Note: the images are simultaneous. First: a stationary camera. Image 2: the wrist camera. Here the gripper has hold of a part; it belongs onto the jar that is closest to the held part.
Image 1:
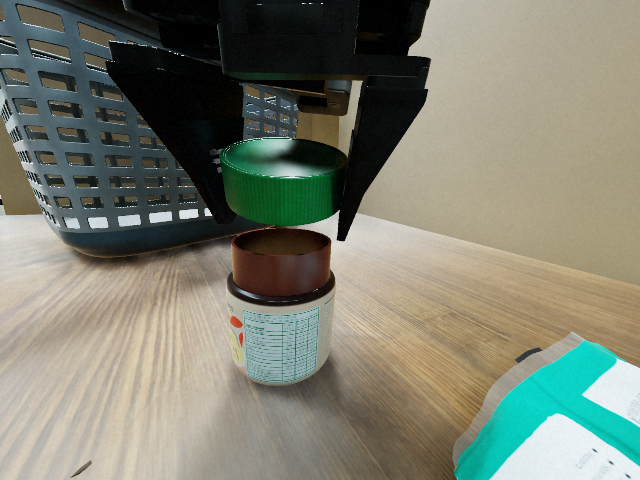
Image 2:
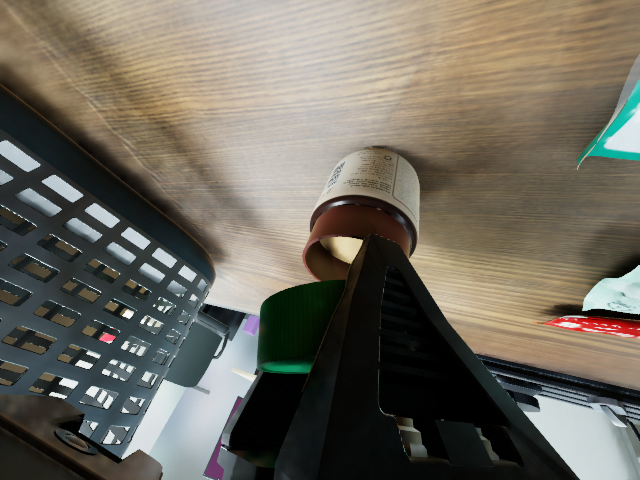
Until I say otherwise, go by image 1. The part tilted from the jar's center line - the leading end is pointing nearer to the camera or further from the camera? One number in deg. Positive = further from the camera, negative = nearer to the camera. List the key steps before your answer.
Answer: If it were straight, the part would be seen about 84° from end-on
It's seen about 64° from end-on
Its back end leans 84 - 64 = 20° nearer to the camera, so its leading end points further from the camera
=> 20

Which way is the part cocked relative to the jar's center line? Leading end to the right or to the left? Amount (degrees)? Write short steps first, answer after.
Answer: Leading end at (286, 194)
20 mm back along its center line: (286, 160)
If it were straight, that would be at (286, 158)
The difference has a component of 0.5 px to the left
At about 1.81 px/mm, that's 0.5 / 1.81 = 0.3 mm
Its back end leans asin(0.3 / 20) = 1° that way, so its leading end points to the right
=> 1° right

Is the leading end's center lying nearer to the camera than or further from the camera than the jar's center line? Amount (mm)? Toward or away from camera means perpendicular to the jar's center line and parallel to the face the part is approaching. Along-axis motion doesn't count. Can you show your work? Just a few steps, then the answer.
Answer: Image 1: leading end at (286, 194), jar at (282, 239)
Image 2: leading end at (332, 309), jar at (351, 270)
Let g be the gap along the axis, d the offset away from image 1's camera, and s the offset to the right in image 1
s ≈ 2.1 mm
In image 1 it looks 26.6 mm out along the axis: 0.96 g + 0.28 d = 26.6
In image 2 it looks -4.6 mm across the axis (right is positive): -0.98 d + 0.18 s = -4.6
Solving: g = 26.2 mm, d = 5.1 mm
=> 5.1 mm further
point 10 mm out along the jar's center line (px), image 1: (282, 222)
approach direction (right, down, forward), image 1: [-0.05, 0.96, 0.28]
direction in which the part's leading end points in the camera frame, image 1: [-0.08, 0.80, 0.60]
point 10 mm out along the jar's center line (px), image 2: (347, 285)
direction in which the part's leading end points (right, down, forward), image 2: [-0.06, -0.82, 0.57]
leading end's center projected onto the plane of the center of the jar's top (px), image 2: (344, 265)
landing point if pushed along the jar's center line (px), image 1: (286, 236)
